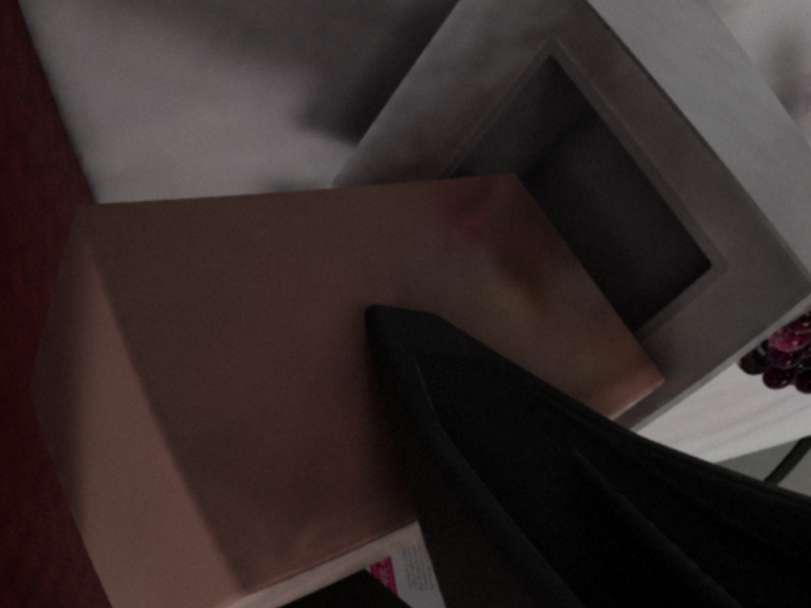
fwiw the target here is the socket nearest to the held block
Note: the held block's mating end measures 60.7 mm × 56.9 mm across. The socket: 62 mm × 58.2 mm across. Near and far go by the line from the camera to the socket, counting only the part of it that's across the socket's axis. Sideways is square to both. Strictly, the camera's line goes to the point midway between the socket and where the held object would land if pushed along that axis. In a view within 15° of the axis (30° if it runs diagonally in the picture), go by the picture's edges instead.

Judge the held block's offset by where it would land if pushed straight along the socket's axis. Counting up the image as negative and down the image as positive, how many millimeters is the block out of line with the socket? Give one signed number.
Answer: +21 mm

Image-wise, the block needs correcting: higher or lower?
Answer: Higher

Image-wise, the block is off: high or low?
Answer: Low

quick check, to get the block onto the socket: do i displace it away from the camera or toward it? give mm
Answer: toward the camera, 16 mm

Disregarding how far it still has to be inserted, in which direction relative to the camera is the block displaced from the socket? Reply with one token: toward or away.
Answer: away

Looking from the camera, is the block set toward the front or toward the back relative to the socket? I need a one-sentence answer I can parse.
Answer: It is set toward the back.

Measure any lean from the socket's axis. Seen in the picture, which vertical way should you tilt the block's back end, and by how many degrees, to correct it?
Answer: Up, 2°
